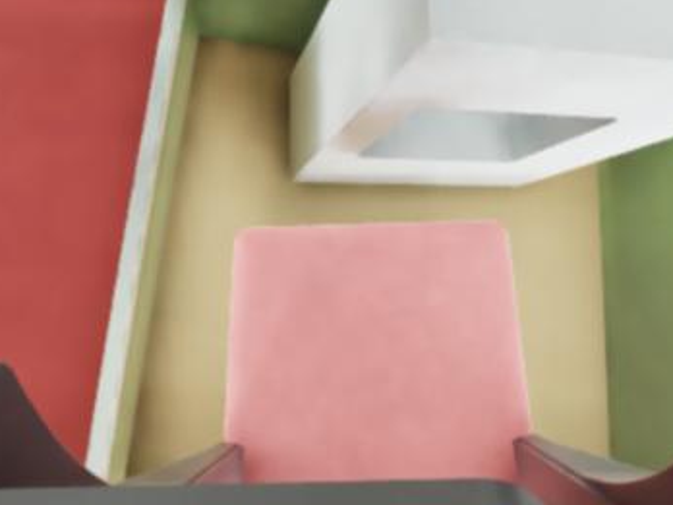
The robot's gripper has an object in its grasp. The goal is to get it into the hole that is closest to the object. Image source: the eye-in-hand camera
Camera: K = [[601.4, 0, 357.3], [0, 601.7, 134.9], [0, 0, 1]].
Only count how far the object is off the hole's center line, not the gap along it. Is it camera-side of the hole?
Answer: Yes.
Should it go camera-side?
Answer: No.
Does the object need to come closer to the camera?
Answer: No.
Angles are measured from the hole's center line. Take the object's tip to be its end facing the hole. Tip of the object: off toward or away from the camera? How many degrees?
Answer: Away, 8°
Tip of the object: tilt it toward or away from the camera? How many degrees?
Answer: Toward, 8°
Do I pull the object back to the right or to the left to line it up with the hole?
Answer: right
